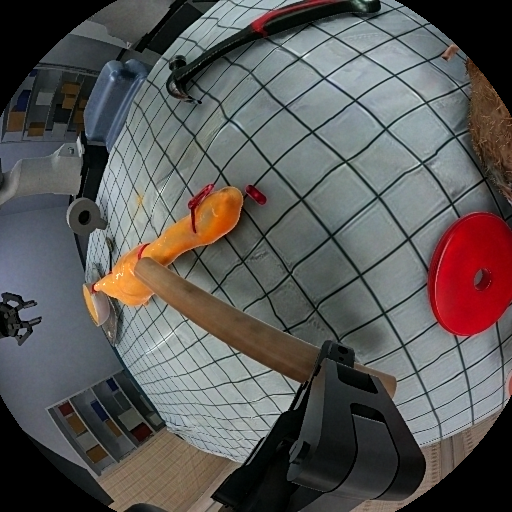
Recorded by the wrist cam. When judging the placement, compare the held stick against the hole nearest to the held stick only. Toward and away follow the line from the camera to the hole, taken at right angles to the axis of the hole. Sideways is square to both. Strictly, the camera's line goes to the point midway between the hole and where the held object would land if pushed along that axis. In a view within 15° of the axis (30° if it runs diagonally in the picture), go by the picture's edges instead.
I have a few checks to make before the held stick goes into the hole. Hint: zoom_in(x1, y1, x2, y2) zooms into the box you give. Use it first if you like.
zoom_in(50, 190, 240, 380)
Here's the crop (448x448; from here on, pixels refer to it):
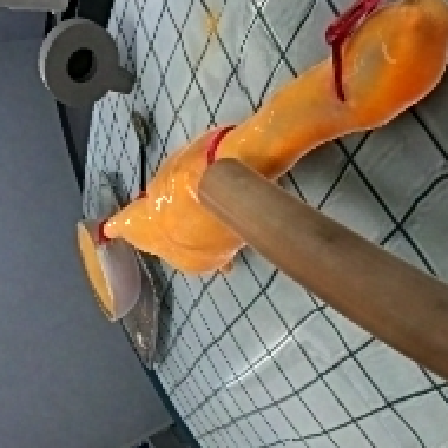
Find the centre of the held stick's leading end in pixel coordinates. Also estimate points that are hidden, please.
(222, 185)
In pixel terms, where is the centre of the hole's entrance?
(82, 65)
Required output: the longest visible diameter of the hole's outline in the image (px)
35
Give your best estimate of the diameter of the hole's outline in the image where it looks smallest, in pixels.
30
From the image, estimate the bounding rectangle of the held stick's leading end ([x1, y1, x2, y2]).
[196, 156, 246, 213]
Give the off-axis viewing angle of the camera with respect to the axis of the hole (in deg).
18
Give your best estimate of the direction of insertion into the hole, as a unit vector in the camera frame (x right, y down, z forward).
[-0.85, -0.34, 0.41]
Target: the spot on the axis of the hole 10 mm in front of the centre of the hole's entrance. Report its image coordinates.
(84, 67)
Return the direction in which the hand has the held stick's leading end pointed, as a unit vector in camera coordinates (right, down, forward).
[-0.86, -0.34, 0.39]
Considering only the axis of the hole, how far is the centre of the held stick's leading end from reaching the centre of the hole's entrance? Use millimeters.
Can't tell exactly from this far: roughly 228 to 274 mm. A closer look would settle it.
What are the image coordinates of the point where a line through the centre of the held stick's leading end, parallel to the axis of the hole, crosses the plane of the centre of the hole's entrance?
(83, 67)
